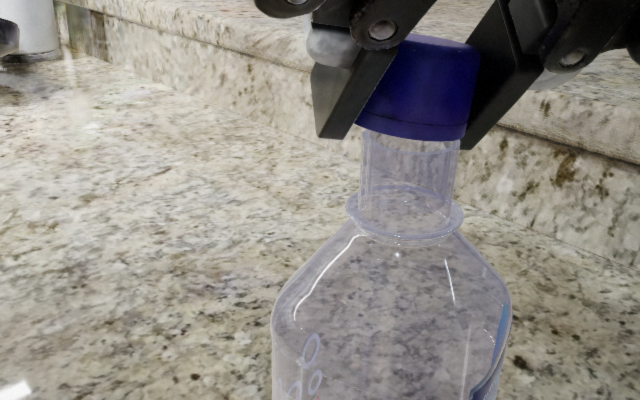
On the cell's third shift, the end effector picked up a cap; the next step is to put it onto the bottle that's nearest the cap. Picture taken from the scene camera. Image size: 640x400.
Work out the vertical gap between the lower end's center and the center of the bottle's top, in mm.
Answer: 2.8 mm
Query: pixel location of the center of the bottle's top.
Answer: (410, 137)
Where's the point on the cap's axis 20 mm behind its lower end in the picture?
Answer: (419, 46)
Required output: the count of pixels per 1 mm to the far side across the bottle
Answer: 1.2
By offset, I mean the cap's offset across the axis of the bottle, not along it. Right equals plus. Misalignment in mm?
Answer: -2.1 mm
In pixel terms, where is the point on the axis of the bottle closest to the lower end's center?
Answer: (411, 127)
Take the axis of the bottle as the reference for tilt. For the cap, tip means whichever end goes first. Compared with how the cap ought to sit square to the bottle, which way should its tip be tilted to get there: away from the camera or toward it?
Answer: Away from the camera
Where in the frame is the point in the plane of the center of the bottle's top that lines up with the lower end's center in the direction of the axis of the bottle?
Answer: (403, 134)
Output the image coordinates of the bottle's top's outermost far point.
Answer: (411, 122)
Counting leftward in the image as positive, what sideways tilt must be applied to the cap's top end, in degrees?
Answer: 6°
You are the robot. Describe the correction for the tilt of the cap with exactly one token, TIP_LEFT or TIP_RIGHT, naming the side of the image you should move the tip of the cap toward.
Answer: TIP_RIGHT
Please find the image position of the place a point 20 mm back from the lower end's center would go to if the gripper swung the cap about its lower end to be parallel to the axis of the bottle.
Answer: (411, 46)
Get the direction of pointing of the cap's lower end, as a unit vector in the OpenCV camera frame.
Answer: [-0.14, 0.93, 0.35]
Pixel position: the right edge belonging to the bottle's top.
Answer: (460, 141)
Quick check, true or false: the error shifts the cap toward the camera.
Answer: False
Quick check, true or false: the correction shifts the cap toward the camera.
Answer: True
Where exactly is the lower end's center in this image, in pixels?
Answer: (404, 124)
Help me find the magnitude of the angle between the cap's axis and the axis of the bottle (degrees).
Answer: 8°
